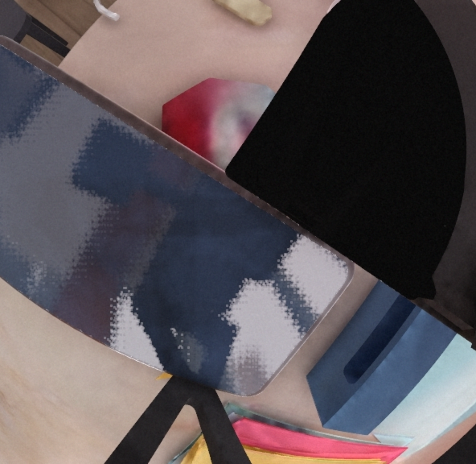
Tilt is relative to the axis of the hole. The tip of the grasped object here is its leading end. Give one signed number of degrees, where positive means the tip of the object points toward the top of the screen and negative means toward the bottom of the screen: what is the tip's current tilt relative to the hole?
2

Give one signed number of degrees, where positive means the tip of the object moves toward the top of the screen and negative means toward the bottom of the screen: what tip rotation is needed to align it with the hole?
-2

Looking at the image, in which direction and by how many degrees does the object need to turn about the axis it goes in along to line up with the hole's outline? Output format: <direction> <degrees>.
counterclockwise 2

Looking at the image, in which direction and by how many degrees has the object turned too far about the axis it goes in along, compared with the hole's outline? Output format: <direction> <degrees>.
clockwise 2

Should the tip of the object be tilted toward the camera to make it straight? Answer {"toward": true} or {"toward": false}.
{"toward": true}

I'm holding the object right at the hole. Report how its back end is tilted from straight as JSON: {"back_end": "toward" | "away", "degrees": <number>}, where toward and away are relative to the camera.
{"back_end": "toward", "degrees": 9}

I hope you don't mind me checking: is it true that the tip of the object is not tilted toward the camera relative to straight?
Yes

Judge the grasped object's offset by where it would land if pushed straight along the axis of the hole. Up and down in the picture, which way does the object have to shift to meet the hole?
Up

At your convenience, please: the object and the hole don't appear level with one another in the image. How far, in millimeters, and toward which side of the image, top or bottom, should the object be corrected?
Toward the top, 28.5 mm

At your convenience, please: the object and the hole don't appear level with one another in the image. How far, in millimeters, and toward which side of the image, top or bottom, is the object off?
Toward the bottom, 28.5 mm

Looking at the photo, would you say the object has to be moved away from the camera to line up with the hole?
No
